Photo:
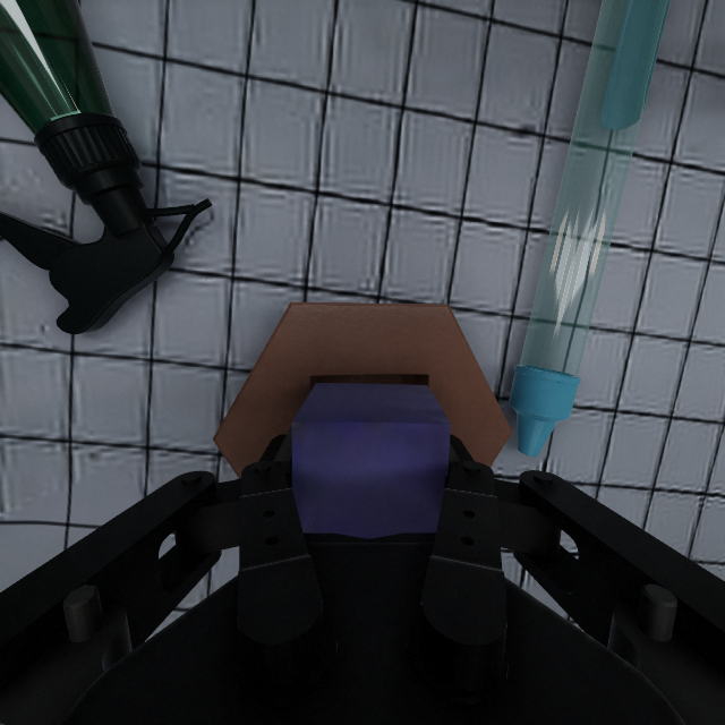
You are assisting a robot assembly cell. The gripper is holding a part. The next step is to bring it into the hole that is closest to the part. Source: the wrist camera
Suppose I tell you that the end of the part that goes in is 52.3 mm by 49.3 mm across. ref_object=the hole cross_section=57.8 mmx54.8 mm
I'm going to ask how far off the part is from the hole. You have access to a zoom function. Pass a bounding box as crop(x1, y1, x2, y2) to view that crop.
crop(270, 360, 510, 600)
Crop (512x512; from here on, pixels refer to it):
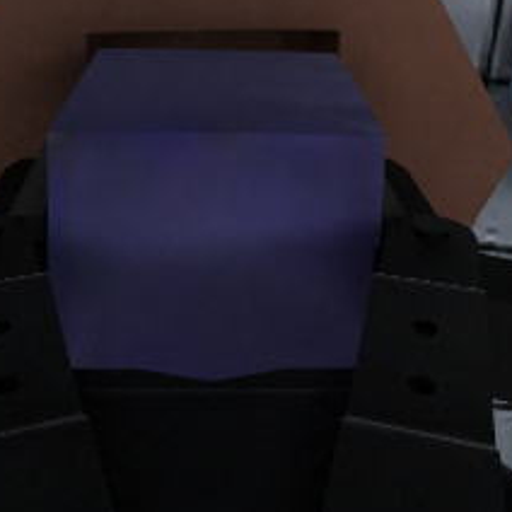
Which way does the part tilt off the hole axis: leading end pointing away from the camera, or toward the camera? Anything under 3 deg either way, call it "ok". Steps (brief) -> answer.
Leading end at (214, 167)
50 mm back along its center line: (222, 298)
If it were straight, that would be at (257, 283)
The difference has a component of 1.7 px away from the camera
At about 6.17 px/mm, that's 1.7 / 6.17 = 0.3 mm
Its tail end leans asin(0.3 / 50) = 0° that way
So: ok
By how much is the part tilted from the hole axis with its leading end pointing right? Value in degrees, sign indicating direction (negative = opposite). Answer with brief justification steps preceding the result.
Leading end at (214, 167)
50 mm back along its center line: (222, 298)
If it were straight, that would be at (257, 283)
The difference has a component of 38.3 px left
At about 6.7 px/mm, that's 38.3 / 6.7 = 5.7 mm
Its tail end leans asin(5.7 / 50) = 7° that way, so its leading end points right
So: 7
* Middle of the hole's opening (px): (212, 161)
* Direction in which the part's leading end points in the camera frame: [0.00, -0.19, 0.98]
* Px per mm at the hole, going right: 4.6
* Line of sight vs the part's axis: 23 deg
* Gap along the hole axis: 4.2 mm
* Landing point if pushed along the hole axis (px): (212, 161)
